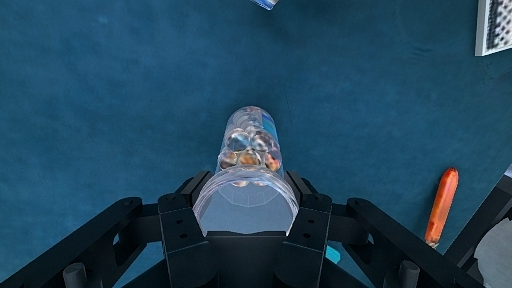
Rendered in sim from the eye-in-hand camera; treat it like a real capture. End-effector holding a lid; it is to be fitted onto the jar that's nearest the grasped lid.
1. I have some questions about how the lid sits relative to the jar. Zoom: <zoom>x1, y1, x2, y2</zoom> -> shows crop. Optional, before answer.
<zoom>140, 108, 320, 288</zoom>
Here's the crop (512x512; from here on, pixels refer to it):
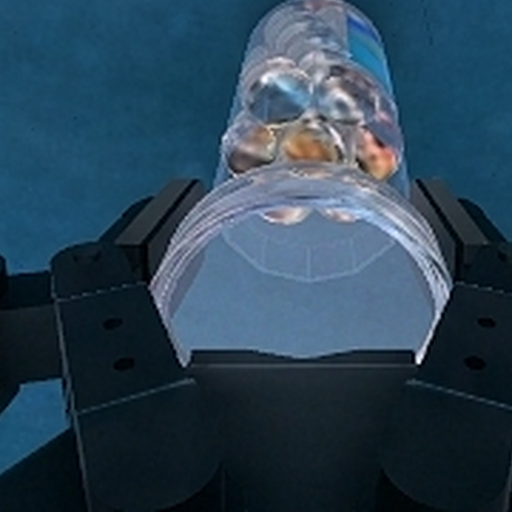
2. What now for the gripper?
Tilt the lid's back end 8° further from the camera, pivoting on its leading end. Shift the lid 2.1 mm to the right. Then push it straight on.
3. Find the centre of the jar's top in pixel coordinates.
x=312, y=199
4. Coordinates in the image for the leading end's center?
x=304, y=294
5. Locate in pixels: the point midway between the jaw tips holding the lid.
x=306, y=218
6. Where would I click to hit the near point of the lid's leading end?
x=301, y=159
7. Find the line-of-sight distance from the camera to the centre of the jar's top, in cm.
15.7 cm
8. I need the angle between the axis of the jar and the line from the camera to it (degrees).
31°
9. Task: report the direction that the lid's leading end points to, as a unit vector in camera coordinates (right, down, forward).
[-0.05, -0.23, 0.97]
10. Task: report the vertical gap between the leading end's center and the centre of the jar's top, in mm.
34.2 mm
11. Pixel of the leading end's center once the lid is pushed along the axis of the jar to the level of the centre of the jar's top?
x=303, y=202
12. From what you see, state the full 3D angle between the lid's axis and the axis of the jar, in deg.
8°
